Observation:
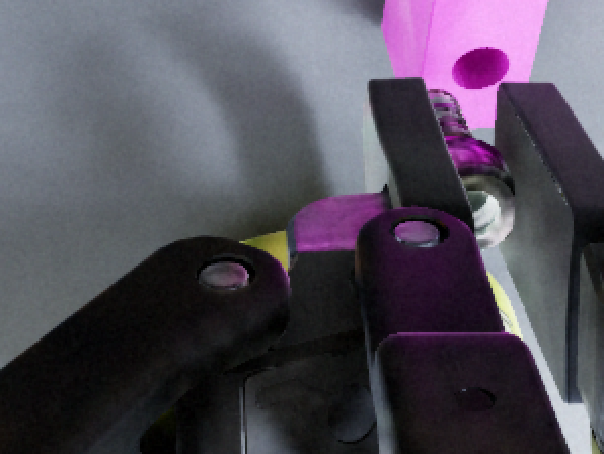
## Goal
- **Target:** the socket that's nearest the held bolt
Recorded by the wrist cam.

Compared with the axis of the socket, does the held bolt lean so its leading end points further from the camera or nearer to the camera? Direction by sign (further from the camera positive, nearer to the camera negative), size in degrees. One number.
17.1
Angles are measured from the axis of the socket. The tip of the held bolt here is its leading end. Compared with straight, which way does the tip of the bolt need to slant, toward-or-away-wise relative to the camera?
Toward the camera
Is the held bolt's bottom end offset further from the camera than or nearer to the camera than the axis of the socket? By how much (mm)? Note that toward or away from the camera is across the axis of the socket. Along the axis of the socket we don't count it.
Further, 0.2 mm
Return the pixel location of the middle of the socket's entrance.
(480, 68)
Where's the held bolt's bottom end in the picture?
(433, 113)
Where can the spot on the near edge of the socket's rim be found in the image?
(474, 48)
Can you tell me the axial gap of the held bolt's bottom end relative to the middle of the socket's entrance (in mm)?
5.1 mm
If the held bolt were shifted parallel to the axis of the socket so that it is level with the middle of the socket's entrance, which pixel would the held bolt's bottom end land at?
(424, 87)
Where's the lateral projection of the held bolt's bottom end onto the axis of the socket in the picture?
(490, 94)
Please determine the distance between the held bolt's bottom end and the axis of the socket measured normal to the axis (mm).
8.5 mm
